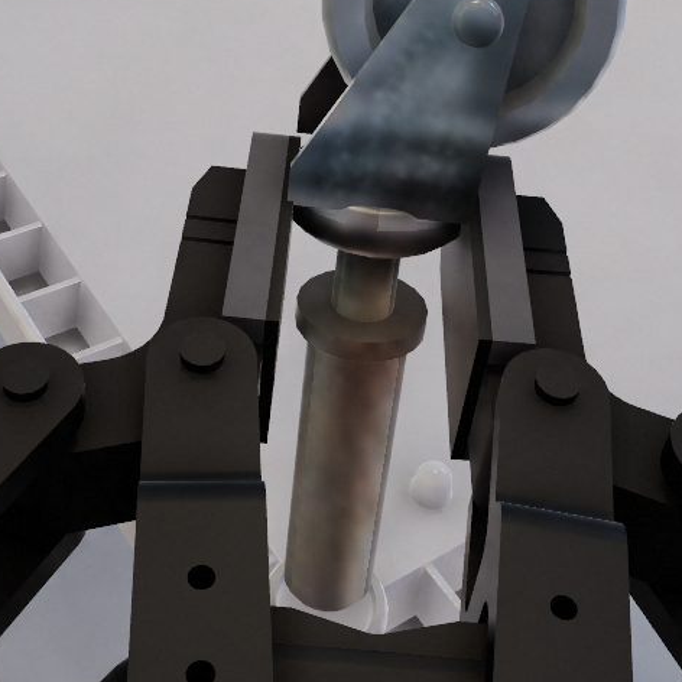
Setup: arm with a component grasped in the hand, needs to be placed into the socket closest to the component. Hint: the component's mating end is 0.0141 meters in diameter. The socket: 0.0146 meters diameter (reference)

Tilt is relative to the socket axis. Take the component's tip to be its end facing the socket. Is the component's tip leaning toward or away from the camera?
It's leaning toward the camera.
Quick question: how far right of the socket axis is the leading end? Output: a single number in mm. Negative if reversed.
0
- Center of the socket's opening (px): (325, 599)
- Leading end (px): (326, 589)
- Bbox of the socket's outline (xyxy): [277, 556, 373, 644]
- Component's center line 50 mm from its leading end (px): (373, 315)
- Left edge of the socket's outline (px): (278, 588)
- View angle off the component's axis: 47 degrees
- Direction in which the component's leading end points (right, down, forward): [-0.14, 0.91, 0.38]
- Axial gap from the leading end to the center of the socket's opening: 2 mm
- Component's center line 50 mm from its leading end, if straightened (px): (370, 372)
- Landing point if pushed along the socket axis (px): (324, 597)
